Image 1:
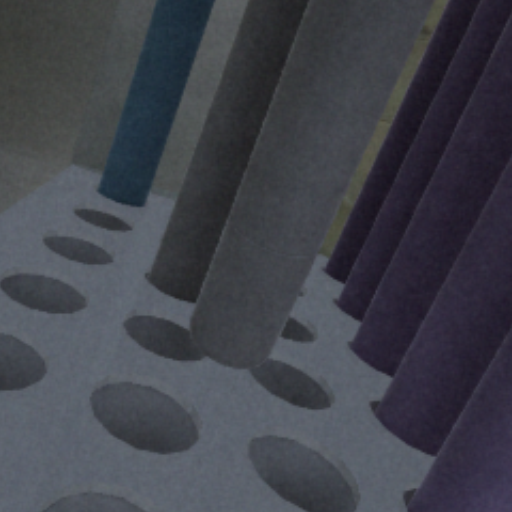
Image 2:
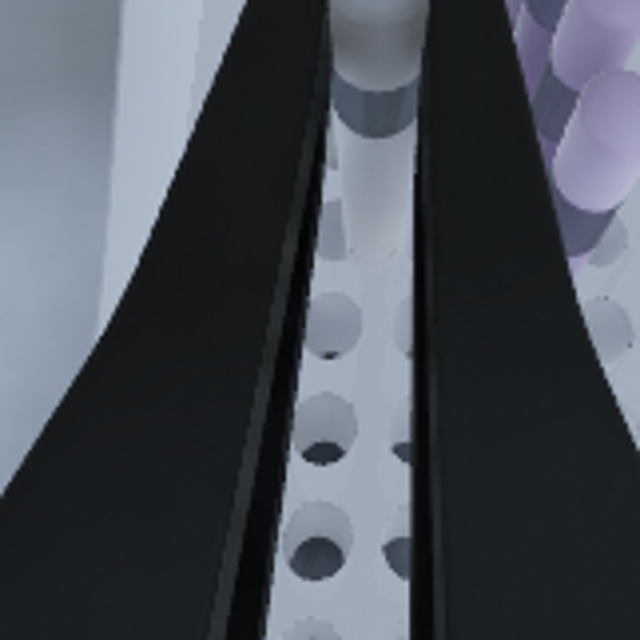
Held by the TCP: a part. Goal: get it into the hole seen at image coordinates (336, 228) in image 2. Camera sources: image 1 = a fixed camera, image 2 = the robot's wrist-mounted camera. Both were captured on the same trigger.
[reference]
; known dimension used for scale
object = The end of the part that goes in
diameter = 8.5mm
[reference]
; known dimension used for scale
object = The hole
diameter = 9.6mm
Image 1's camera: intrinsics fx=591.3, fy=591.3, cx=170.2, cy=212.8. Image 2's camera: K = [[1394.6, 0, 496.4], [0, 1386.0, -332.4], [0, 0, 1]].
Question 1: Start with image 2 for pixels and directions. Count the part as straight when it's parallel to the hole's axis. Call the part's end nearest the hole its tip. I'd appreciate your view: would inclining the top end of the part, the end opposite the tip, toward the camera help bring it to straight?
No
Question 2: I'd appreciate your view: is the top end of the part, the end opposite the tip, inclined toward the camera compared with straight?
Yes
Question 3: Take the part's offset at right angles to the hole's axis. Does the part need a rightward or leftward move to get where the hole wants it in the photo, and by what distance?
Leftward, 5.8 mm
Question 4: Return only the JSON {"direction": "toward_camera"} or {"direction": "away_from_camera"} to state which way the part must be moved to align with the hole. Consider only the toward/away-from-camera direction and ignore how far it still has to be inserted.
{"direction": "away_from_camera"}
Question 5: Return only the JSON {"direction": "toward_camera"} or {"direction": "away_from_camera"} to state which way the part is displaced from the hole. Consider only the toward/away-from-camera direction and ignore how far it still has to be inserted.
{"direction": "toward_camera"}
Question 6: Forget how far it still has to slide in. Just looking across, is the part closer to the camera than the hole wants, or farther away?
closer
